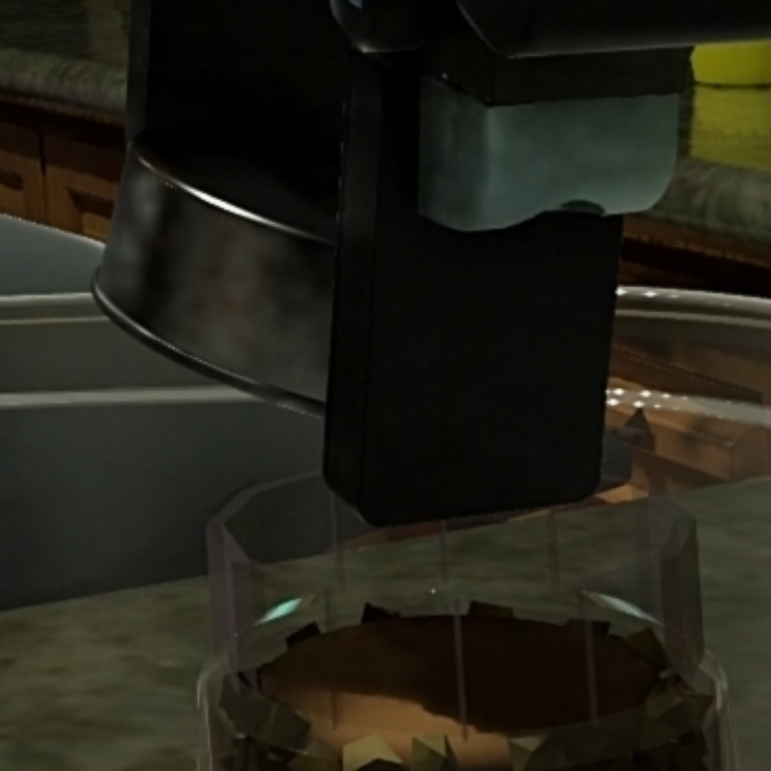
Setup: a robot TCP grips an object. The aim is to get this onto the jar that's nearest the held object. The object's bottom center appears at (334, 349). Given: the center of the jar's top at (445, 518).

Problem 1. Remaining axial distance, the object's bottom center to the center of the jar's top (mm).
8.7 mm
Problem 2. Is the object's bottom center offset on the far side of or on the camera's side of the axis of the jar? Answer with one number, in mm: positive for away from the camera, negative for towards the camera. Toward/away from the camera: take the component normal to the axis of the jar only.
22.9
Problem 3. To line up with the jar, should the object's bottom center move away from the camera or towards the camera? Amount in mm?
Towards, 22.9 mm
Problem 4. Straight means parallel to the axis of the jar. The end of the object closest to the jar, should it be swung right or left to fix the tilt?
It should be swung right.
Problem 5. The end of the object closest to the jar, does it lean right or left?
It leans left.
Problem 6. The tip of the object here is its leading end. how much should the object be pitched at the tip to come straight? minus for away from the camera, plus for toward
+4°
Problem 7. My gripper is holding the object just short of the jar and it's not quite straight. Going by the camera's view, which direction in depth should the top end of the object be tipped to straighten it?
Away from the camera
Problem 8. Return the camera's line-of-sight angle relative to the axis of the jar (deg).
74°
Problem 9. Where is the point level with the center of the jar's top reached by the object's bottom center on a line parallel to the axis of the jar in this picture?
(340, 446)
